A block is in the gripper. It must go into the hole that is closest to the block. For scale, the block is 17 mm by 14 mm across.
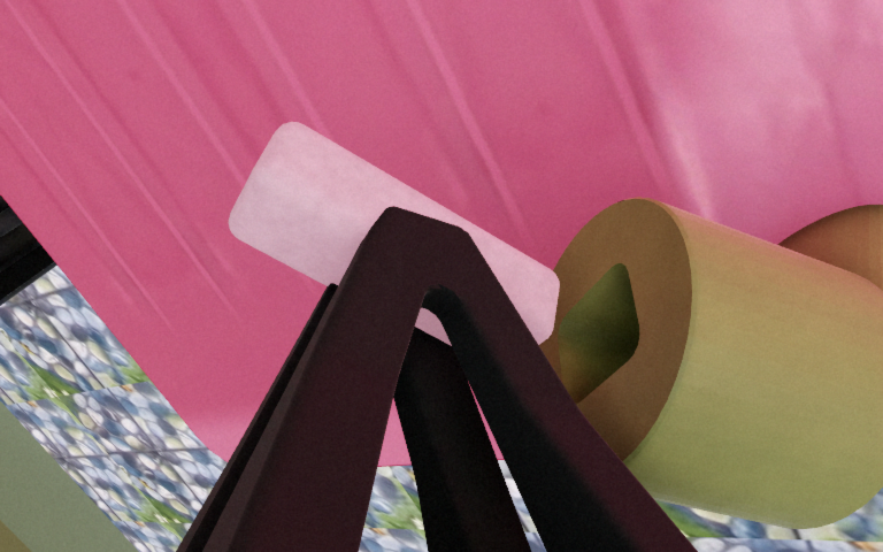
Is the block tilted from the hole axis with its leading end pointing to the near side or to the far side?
Near side
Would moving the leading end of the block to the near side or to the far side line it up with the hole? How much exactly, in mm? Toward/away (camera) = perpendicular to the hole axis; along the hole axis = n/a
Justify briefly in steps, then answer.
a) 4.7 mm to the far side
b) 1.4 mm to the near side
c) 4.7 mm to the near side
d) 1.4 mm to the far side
Leading end at [532, 328], hole at [595, 334]
Gap along the axis ≈ 12.1 mm
Pushed straight in, it lands at [596, 346]
Its miss has a component of 4.3 px to the near side
Scale that way ≈ 3.13 px/mm
Offset = 4.3 / 3.13 = 1.4 mm
Answer: d
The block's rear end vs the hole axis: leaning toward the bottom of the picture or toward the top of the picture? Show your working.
Leading end at [532, 328]
50 mm back along its center line: [252, 172]
If it were straight, that would be at [224, 240]
The difference has a component of 74.0 px toward the top of the picture
At about 6.98 px/mm, that's 74.0 / 6.98 = 10.6 mm
Its rear end leans asin(10.6 / 50) = 12° that way, so its leading end points toward the bottom of the picture
Answer: Up
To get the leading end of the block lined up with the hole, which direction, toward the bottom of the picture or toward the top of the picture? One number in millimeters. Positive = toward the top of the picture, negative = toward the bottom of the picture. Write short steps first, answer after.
Leading end at [532, 328], hole at [595, 334]
Gap along the axis ≈ 12.1 mm
Pushed straight in, it lands at [596, 346]
Its miss has a component of 11.3 px toward the bottom of the picture
Scale that way ≈ 5.95 px/mm
Offset = 11.3 / 5.95 = 1.9 mm
Answer: 1.9
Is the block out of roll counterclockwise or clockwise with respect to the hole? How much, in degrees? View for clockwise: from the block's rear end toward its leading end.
4° clockwise
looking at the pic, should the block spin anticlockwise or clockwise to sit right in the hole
anticlockwise
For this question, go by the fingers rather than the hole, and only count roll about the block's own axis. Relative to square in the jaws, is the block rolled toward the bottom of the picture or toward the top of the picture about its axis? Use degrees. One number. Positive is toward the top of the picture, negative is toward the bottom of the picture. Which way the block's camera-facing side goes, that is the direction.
-2
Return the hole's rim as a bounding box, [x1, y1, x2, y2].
[557, 263, 639, 405]
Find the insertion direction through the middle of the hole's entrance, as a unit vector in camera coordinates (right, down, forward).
[0.91, 0.27, 0.32]
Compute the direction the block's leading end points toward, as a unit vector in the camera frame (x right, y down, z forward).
[0.84, 0.47, 0.25]
